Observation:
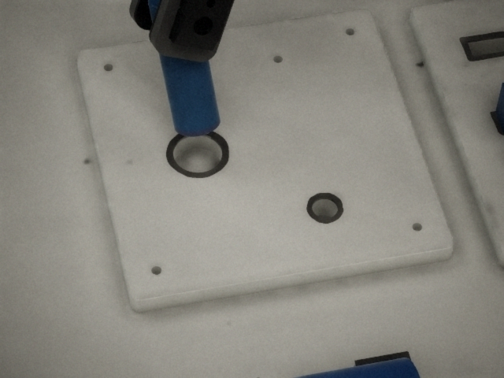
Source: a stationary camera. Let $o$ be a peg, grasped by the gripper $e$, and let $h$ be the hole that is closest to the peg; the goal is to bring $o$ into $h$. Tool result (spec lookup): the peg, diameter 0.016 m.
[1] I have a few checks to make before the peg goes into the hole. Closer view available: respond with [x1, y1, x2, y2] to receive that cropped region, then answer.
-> [130, 10, 290, 170]
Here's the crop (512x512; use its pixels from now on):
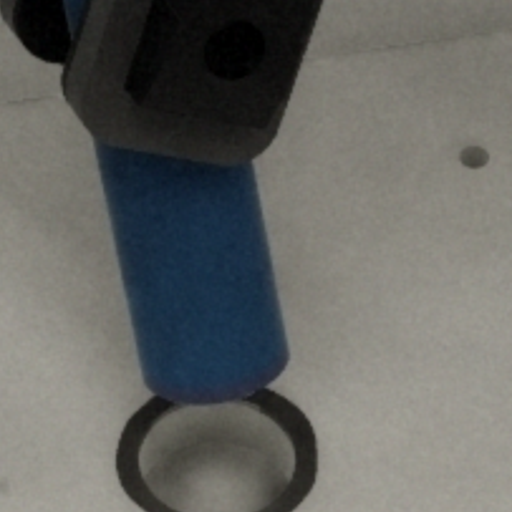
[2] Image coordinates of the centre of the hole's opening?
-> (217, 457)
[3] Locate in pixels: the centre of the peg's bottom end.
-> (216, 368)
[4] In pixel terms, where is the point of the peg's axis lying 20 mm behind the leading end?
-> (184, 206)
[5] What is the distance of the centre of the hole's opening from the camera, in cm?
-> 64.1 cm
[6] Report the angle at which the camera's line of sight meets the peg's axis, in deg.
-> 59.5°
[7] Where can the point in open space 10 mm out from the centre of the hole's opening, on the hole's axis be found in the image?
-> (218, 400)
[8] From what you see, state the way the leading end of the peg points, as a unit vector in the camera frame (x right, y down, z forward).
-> [0.15, 0.83, 0.54]
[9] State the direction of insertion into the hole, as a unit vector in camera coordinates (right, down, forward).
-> [-0.04, 0.60, 0.80]
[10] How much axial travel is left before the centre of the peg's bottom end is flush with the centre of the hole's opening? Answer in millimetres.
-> 16 mm
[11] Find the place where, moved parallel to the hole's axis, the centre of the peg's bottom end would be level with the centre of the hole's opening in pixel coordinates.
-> (214, 458)
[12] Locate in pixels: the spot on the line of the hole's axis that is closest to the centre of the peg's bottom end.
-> (218, 367)
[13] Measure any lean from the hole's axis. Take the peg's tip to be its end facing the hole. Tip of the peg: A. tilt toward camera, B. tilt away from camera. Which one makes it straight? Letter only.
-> B
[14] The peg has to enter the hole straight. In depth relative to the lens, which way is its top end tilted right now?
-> Away from the lens
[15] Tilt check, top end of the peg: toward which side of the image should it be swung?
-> Right
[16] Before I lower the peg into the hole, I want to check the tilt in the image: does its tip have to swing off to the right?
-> No
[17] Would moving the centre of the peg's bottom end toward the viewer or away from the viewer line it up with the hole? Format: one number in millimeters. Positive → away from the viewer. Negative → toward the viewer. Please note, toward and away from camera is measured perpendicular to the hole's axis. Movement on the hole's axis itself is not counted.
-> 0
